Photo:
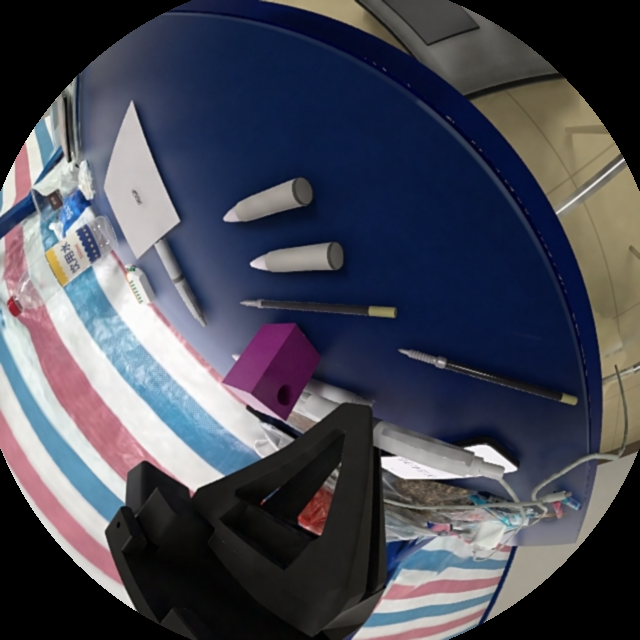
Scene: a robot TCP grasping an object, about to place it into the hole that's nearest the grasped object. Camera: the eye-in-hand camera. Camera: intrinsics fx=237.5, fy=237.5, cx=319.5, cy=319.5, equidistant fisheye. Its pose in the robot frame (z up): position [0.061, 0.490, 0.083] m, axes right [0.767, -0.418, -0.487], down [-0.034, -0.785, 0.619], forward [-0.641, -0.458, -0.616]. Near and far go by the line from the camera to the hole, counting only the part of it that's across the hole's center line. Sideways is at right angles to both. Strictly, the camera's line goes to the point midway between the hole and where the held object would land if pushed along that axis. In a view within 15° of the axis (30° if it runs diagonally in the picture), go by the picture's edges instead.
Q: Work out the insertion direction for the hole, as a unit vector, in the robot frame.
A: [-1.00, 0.00, 0.00]
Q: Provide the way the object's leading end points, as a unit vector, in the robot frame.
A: [-0.99, 0.01, -0.16]
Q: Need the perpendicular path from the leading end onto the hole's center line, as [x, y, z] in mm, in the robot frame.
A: [0.0, 2.1, 0.1]
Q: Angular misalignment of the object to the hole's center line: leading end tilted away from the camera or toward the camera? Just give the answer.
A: Away
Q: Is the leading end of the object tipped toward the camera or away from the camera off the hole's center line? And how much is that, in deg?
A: Away, 3°
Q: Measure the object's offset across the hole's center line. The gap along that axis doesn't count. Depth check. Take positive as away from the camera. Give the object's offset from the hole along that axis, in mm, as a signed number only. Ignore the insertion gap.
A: +1.9
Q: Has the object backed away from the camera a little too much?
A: Yes
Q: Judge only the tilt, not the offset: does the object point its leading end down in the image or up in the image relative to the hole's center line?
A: Up
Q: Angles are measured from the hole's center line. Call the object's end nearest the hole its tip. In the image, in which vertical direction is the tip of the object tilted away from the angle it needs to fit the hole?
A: Up
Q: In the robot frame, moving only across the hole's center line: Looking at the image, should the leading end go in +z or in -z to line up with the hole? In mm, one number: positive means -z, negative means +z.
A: -0.1
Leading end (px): (312, 403)
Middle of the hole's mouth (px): (285, 395)
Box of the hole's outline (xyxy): [277, 384, 293, 406]
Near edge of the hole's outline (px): (277, 392)
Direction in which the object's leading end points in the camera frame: [-0.69, -0.08, 0.72]
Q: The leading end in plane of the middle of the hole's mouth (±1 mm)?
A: No
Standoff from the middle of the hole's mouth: 19.6 mm
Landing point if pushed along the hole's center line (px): (287, 397)
